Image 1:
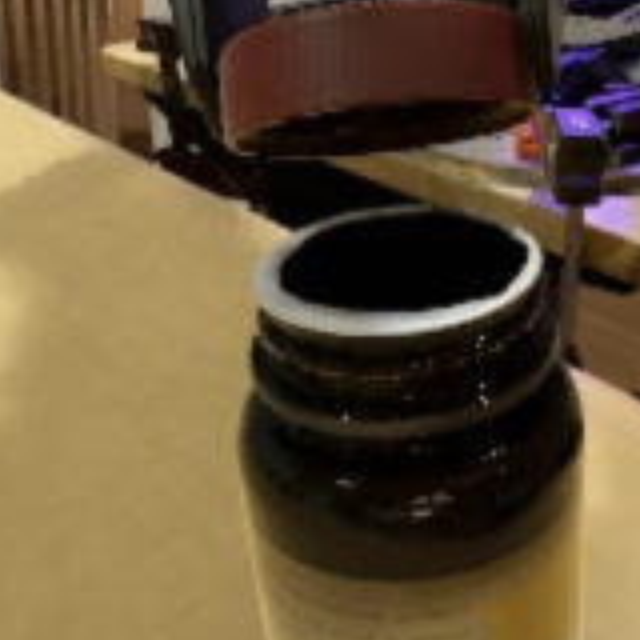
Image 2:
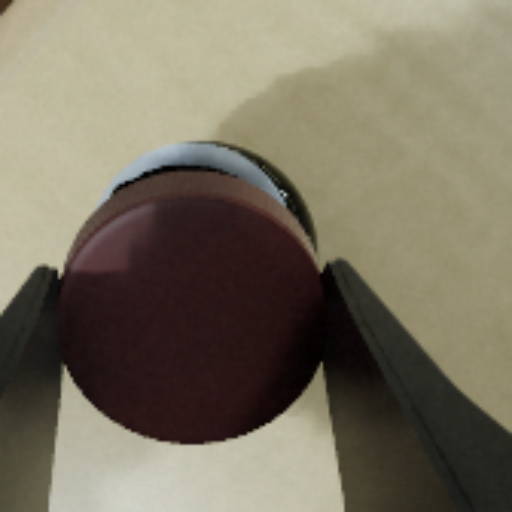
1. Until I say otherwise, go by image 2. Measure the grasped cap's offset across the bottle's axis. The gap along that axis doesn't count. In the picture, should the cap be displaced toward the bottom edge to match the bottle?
No
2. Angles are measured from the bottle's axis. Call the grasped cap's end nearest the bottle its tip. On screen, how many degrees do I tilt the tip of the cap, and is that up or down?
25°, down
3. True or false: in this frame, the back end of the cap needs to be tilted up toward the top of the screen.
True
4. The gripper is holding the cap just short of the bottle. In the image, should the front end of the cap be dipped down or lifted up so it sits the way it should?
down
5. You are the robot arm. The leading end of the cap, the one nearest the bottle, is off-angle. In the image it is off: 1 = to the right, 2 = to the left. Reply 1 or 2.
2
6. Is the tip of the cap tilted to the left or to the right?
The tip is tilted to the left.
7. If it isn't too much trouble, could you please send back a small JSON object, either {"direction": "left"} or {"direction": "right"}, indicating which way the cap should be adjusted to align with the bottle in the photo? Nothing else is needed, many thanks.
{"direction": "left"}
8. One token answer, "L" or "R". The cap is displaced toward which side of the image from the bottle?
R
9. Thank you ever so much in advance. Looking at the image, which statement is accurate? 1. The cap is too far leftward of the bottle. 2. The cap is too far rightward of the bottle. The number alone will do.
2
